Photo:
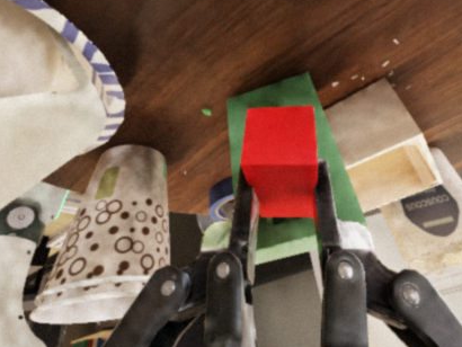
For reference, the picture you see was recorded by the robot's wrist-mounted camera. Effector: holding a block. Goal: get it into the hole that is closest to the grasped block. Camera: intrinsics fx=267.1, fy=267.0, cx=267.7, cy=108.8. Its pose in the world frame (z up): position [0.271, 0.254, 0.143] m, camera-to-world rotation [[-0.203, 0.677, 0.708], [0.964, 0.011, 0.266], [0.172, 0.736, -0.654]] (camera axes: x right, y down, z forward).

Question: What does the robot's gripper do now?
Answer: Swing the block's back end 11° left, pivoting on its leading end. Twist it 12° counterclockwise, as seen from its back end. Shift the block 4.3 mm toward the top of the picture. Then slide it straight in.

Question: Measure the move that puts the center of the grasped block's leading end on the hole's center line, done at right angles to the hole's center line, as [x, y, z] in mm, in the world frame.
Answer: [-0.1, 0.2, -4.4]

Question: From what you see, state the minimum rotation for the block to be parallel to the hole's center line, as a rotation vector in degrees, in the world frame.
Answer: [0, -1, 11]

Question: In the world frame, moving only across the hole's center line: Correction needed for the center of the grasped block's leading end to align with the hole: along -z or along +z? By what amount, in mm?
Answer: -z, 4.4 mm

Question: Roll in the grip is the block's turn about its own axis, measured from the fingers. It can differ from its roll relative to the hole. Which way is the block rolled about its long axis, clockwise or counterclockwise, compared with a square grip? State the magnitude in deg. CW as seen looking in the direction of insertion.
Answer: Clockwise, 1°
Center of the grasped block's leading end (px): (287, 192)
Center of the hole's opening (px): (290, 190)
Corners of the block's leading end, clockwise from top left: (263, 169), (311, 169), (315, 218), (260, 217)
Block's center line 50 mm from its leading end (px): (281, 145)
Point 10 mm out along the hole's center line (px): (286, 184)
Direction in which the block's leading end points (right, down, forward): [0.11, 0.64, 0.76]
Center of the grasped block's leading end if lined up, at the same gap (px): (286, 184)
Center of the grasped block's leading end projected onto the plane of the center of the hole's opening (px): (291, 197)
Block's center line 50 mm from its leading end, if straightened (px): (259, 149)
